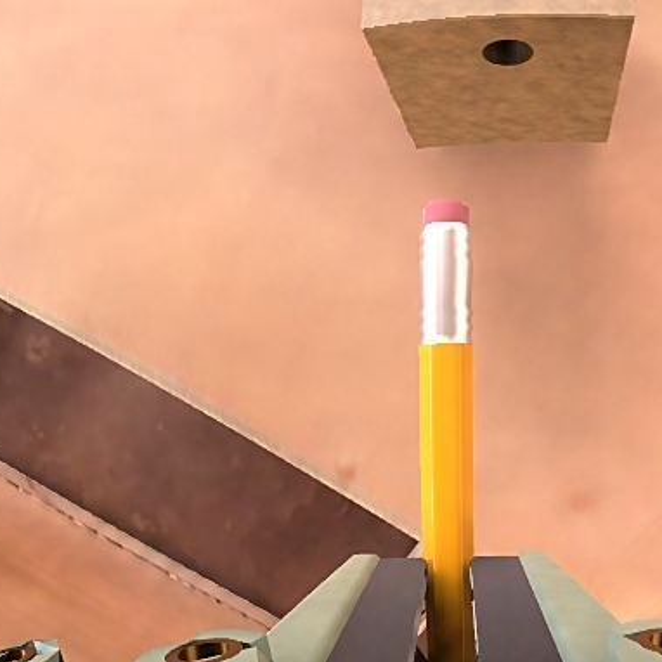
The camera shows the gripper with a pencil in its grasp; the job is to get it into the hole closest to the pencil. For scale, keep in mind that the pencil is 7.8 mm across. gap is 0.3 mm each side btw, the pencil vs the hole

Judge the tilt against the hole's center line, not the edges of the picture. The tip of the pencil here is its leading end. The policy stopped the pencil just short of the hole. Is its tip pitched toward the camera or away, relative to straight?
Its tip is pitched toward the camera.
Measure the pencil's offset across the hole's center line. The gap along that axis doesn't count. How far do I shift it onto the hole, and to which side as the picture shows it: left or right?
9.7 mm to the right
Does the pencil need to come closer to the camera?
No.
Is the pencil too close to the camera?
Yes.
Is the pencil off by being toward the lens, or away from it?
Toward the lens, 6.0 mm.
